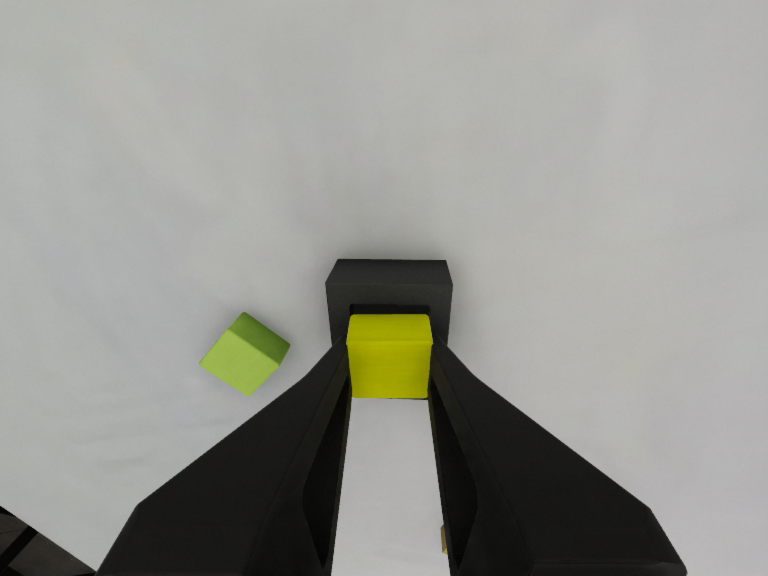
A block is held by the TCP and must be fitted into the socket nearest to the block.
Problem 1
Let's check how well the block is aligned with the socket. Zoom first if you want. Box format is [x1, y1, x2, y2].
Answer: [310, 260, 480, 430]
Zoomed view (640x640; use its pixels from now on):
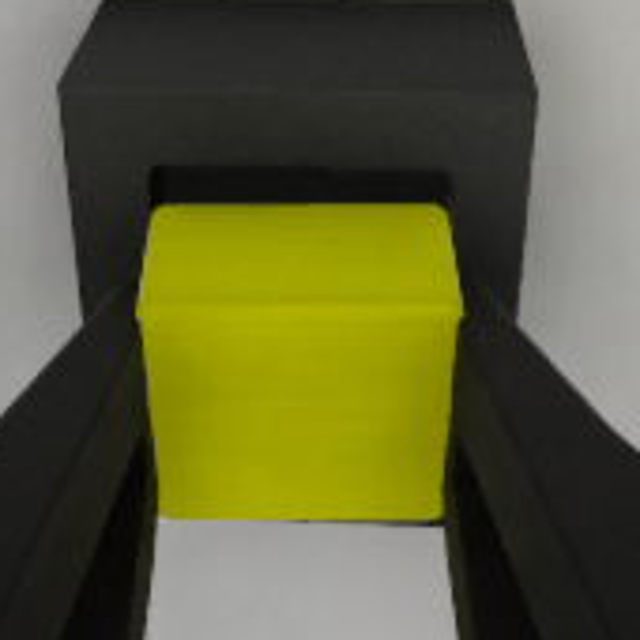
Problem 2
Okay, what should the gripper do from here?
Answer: Tilt the block's tail end 3.7° left and 7.2° toward the camera, pivoting on its leading end. Then slide it straight in.
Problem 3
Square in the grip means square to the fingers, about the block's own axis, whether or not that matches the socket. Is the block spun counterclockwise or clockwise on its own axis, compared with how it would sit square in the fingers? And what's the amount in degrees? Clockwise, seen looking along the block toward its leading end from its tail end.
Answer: Clockwise, 0.1°
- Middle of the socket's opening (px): (301, 295)
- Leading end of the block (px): (299, 309)
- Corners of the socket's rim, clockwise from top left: (146, 163), (456, 170), (442, 415), (164, 405)
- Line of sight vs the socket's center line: 35.7°
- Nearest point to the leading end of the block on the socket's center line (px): (300, 310)
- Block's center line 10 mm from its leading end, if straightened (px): (293, 374)
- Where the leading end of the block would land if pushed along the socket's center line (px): (300, 295)
